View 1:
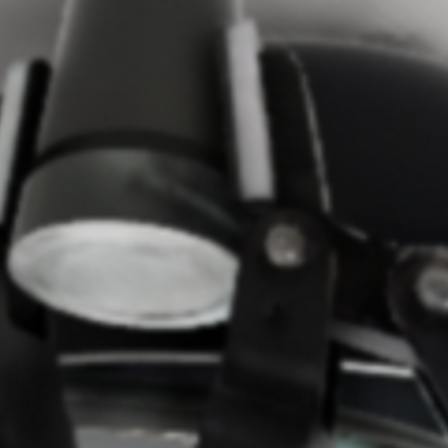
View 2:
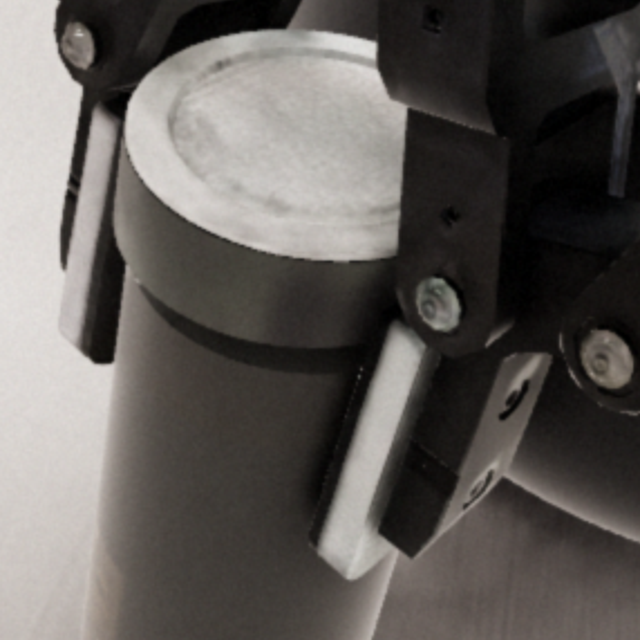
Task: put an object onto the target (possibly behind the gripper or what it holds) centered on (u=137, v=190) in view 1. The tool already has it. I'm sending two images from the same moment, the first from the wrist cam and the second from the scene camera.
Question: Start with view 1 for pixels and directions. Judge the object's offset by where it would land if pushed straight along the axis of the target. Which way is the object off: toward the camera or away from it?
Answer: Toward the camera, 1.9 mm.
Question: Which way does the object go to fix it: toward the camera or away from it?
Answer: Away from the camera, 1.9 mm.
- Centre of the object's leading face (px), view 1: x=135, y=211
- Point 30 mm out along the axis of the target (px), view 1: x=122, y=368
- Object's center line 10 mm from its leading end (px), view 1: x=130, y=267
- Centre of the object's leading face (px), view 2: x=308, y=215
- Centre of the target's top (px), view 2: x=316, y=244
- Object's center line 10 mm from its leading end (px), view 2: x=323, y=148
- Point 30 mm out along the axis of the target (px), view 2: x=363, y=37
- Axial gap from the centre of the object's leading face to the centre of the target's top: 5.2 mm
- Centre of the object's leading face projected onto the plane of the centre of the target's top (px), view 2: x=301, y=248
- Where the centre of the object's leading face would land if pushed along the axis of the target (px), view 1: x=137, y=185
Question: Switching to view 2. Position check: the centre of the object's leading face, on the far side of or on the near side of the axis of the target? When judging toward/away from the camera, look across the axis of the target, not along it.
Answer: Near side
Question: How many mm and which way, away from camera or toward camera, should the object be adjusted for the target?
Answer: 1.1 mm away from the camera.
